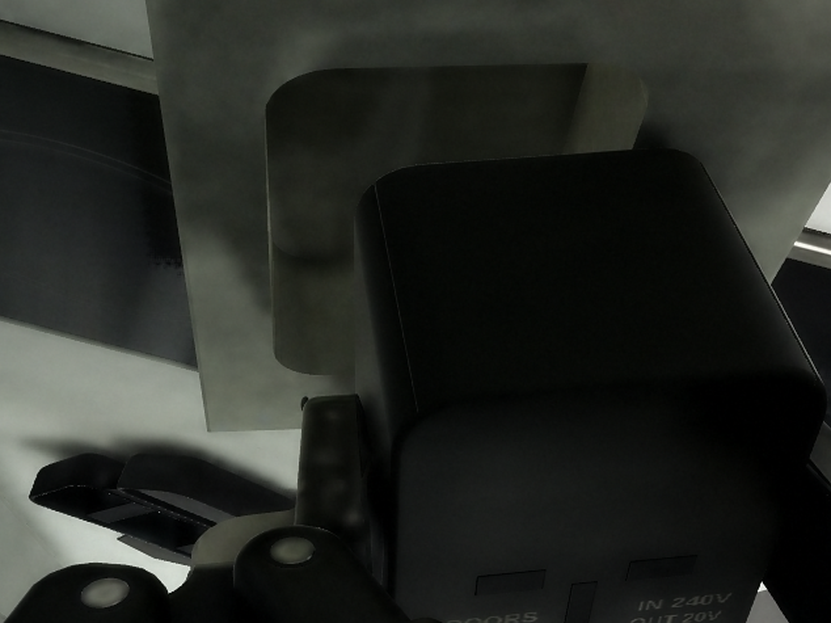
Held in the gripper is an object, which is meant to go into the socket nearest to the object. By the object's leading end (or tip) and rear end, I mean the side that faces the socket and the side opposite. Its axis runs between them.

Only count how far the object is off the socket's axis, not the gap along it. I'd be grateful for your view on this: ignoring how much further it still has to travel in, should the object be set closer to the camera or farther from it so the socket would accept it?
closer
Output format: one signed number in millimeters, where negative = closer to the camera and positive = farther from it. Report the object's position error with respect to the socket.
12.2
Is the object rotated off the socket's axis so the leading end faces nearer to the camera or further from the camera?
further
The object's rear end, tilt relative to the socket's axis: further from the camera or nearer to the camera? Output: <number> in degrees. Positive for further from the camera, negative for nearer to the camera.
-14
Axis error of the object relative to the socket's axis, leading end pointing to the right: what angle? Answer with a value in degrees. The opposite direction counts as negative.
-5
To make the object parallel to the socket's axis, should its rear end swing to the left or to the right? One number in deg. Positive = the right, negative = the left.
-5
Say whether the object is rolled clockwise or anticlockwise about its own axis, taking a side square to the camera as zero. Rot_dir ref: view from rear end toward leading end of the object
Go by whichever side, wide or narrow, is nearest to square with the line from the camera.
clockwise
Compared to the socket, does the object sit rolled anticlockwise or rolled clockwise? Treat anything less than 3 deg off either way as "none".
none
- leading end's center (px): (513, 356)
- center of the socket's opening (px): (435, 246)
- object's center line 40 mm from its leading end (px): (580, 590)
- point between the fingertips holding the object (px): (539, 445)
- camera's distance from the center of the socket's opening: 17.7 cm
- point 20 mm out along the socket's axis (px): (449, 364)
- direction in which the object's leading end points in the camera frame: [-0.10, -0.65, 0.75]
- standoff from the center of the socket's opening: 13.3 mm
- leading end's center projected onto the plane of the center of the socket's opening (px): (502, 282)
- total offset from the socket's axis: 15.3 mm
